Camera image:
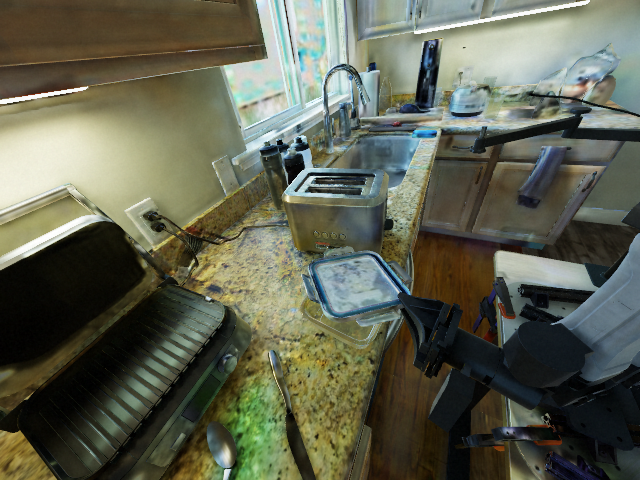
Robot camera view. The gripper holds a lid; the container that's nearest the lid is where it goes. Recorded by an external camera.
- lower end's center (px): (355, 282)
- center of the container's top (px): (347, 297)
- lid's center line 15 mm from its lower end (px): (355, 277)
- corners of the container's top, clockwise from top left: (332, 261), (399, 283), (370, 350), (294, 312)
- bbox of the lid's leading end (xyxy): [305, 252, 416, 326]
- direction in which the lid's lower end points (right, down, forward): [0.01, 0.84, 0.54]
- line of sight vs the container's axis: 36°
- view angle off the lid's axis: 48°
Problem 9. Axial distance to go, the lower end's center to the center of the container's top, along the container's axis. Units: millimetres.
Can't tell exactly at this size: roughly 15 to 66 mm. A closer look would help.
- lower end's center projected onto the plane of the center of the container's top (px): (355, 289)
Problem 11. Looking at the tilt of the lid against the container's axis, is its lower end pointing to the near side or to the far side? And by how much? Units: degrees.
8° to the near side
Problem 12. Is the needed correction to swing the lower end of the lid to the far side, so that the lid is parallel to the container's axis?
yes
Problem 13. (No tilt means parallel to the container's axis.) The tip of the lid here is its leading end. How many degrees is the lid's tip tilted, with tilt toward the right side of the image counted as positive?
-7°
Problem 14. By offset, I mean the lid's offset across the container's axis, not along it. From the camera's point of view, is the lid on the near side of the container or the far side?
The far side.
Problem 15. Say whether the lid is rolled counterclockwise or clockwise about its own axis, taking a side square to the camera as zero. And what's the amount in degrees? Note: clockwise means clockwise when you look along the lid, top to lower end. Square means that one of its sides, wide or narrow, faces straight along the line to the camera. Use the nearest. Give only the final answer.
27° counterclockwise
